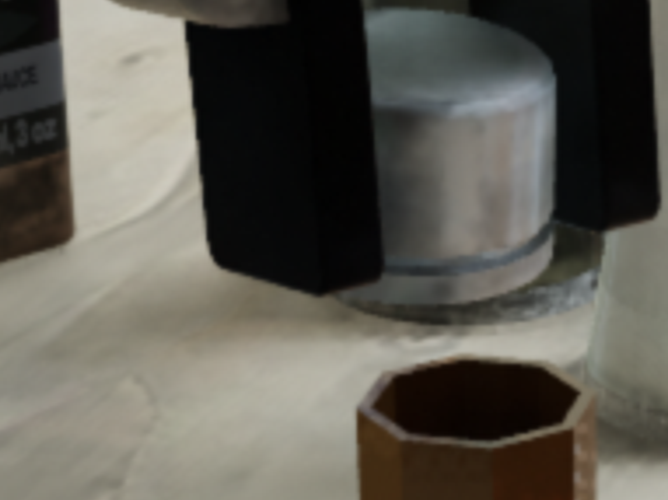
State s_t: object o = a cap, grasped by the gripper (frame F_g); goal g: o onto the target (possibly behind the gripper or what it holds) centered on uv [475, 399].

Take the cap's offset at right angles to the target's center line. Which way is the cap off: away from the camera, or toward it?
away
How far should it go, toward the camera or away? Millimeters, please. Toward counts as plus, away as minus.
+4 mm
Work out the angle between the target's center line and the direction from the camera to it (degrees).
67
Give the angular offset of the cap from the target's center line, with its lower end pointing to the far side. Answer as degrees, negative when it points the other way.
4
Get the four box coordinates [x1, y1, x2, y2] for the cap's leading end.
[258, 183, 552, 306]
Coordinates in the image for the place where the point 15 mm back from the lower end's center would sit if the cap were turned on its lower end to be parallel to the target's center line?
(401, 100)
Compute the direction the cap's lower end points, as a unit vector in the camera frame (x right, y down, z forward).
[-0.06, 0.88, 0.47]
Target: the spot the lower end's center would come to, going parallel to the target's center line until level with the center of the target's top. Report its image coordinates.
(409, 386)
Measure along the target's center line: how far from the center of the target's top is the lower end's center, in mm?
16 mm
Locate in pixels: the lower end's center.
(405, 242)
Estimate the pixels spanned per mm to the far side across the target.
3.9
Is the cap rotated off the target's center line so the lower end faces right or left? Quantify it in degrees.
5° left
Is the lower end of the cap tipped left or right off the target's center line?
Left
